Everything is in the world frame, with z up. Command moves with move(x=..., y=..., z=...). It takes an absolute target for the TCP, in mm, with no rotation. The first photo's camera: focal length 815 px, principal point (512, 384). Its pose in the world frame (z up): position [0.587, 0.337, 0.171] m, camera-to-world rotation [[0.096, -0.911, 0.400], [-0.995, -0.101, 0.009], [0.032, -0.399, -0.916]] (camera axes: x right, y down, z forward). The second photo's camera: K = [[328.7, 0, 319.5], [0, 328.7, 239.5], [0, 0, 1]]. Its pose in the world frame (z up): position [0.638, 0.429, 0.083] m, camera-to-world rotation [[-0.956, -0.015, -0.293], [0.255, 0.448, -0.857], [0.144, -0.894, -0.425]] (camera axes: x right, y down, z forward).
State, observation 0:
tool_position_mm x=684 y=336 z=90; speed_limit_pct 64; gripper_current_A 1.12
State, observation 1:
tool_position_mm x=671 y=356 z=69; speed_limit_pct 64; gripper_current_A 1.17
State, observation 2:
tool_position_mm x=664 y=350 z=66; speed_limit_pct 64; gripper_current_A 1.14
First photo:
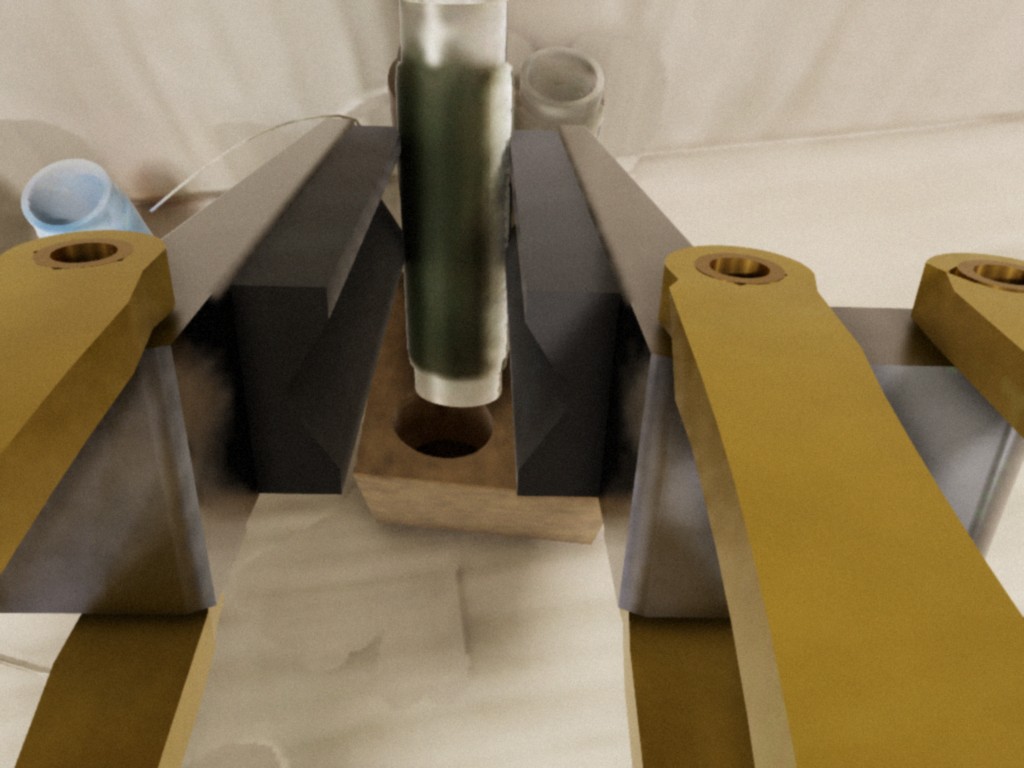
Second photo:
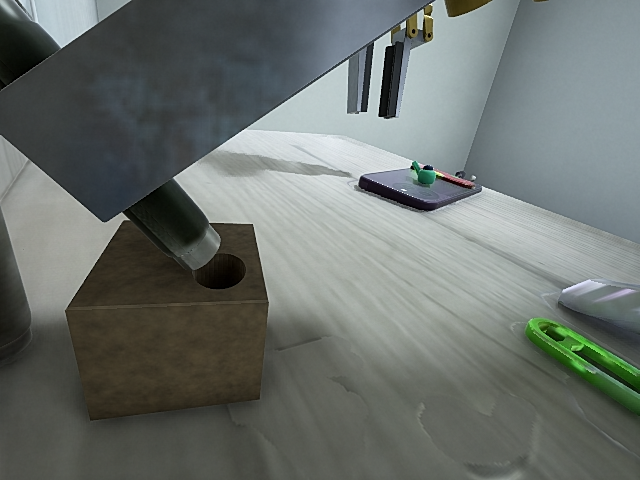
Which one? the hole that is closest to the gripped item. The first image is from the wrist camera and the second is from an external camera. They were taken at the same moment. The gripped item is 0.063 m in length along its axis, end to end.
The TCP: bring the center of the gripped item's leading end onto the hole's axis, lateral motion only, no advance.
move(x=659, y=352, z=66)

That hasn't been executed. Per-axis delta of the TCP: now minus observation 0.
x=-20 y=14 z=-24
